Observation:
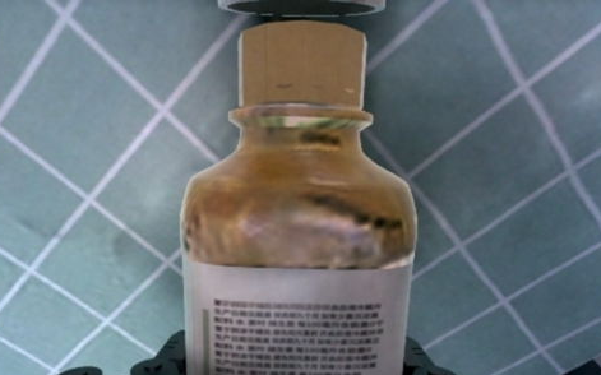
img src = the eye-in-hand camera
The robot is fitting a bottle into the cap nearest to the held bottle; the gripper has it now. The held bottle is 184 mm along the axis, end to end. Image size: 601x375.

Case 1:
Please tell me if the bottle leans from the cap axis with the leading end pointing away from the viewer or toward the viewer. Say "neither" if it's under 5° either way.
Away

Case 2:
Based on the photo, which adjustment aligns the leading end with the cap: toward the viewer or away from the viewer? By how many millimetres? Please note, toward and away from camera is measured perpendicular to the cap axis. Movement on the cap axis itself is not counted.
Can't tell exactly from this view: probably between 15.0 mm toward and 2.0 mm toward. I'd look again from closer, or from another side.
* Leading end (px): [302, 41]
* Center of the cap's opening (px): [301, 9]
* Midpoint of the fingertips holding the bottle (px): [293, 344]
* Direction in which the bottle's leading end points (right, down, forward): [0.02, -0.96, -0.27]
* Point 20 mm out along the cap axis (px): [299, 94]
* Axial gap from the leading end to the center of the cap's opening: 7.0 mm
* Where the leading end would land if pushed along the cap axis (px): [303, 11]
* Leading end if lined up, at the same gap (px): [300, 40]
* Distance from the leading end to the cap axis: 6.6 mm
